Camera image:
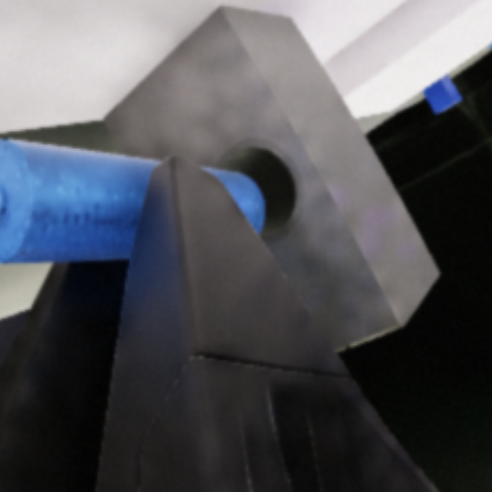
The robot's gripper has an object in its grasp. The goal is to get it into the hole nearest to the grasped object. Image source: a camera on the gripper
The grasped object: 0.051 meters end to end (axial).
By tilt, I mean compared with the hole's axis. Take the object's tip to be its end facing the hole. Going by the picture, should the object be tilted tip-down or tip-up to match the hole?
tip-up
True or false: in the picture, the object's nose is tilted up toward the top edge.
False
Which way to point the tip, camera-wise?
Toward the camera.
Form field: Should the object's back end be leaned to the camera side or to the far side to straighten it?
The back end should be leaned 5° to the far side.
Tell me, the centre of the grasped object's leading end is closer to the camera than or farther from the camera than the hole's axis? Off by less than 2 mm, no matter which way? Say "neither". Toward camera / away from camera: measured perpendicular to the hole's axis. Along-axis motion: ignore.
farther
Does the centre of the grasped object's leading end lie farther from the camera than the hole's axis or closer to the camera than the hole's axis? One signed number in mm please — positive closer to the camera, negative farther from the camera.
-4.1
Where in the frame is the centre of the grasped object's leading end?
(232, 212)
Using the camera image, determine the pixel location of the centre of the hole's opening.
(256, 191)
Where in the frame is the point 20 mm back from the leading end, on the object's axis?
(161, 209)
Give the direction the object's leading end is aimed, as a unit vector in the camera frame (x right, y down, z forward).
[0.63, 0.09, 0.77]
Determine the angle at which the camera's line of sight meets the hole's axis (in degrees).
33
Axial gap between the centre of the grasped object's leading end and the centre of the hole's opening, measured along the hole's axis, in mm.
3.4 mm
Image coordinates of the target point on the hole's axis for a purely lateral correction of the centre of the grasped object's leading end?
(246, 195)
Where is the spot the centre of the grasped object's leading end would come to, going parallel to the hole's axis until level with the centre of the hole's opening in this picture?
(242, 208)
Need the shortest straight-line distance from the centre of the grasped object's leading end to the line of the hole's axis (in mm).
4.6
